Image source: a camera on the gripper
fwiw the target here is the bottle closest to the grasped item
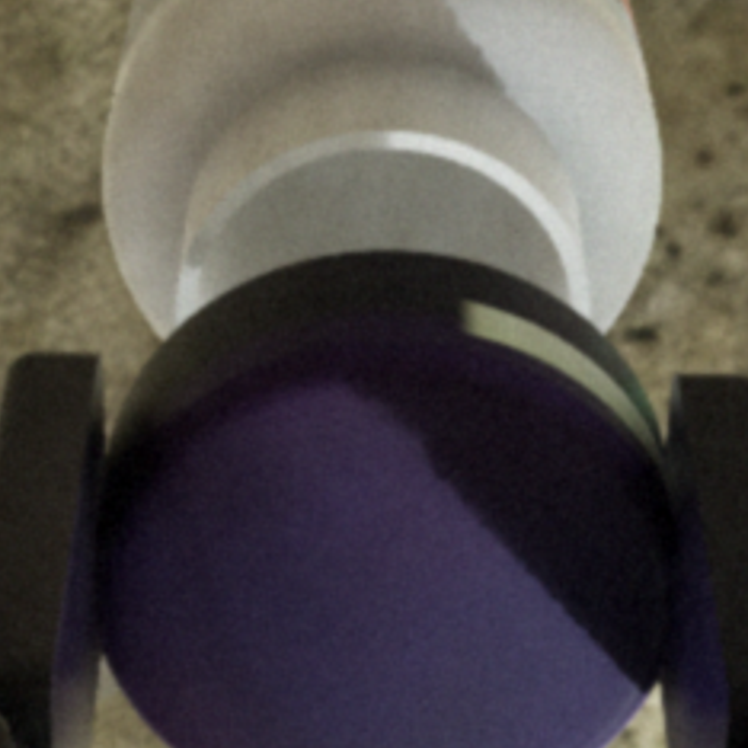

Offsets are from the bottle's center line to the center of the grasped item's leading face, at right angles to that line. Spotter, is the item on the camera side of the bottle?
Yes
